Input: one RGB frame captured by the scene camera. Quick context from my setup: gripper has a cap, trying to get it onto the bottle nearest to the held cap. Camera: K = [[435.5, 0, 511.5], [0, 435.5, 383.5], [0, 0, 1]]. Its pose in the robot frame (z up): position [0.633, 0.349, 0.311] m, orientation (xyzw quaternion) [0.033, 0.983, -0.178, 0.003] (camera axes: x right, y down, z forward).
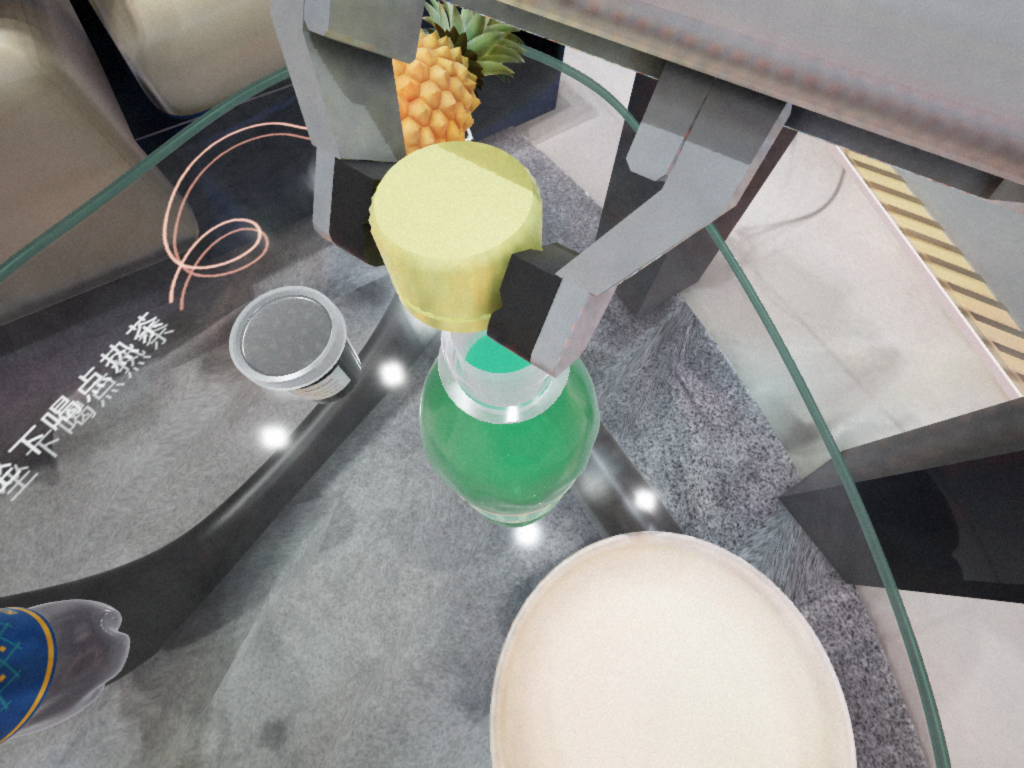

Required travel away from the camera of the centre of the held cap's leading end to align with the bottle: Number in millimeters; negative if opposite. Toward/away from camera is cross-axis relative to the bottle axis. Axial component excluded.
-11.8

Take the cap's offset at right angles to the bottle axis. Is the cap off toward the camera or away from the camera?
away from the camera

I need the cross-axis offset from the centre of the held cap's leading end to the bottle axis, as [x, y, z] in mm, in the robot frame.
[-6.2, 11.3, 0.0]

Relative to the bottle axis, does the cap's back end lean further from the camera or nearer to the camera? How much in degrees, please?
further, 3.6°

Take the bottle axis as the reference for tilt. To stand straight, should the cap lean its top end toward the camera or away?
toward

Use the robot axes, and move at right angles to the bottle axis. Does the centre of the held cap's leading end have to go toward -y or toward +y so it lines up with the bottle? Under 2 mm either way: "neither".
+y
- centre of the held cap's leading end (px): (468, 269)
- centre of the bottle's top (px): (501, 326)
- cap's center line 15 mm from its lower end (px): (457, 214)
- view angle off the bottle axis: 28.2°
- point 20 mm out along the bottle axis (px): (496, 269)
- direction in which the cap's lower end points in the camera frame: [0.04, 0.41, 0.91]
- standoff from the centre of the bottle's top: 4.9 mm
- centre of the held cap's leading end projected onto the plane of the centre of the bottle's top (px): (470, 282)
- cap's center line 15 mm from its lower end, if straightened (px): (458, 218)
